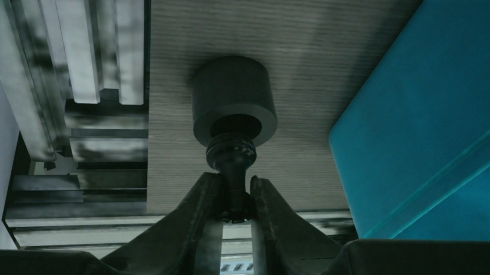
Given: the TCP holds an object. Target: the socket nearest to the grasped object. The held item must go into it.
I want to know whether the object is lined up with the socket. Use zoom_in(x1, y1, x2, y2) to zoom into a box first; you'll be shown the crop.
zoom_in(160, 100, 310, 250)
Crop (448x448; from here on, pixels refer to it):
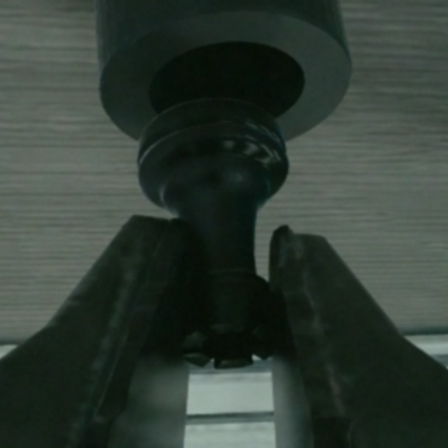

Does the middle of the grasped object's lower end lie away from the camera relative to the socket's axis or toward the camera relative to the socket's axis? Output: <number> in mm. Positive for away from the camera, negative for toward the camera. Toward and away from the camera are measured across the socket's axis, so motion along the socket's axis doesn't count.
-0.9

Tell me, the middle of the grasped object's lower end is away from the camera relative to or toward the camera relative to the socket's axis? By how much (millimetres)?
0.9 mm toward

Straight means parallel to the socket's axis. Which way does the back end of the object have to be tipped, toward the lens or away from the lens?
Away from the lens

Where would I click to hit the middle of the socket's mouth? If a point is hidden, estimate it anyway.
x=227, y=89

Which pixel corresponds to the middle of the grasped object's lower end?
x=210, y=140

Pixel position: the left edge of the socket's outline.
x=149, y=98

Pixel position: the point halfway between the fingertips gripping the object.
x=231, y=215

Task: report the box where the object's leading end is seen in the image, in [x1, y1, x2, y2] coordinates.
[136, 95, 282, 181]

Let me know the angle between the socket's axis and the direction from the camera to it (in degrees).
55

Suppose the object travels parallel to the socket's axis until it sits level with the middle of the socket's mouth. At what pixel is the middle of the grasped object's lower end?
x=204, y=87
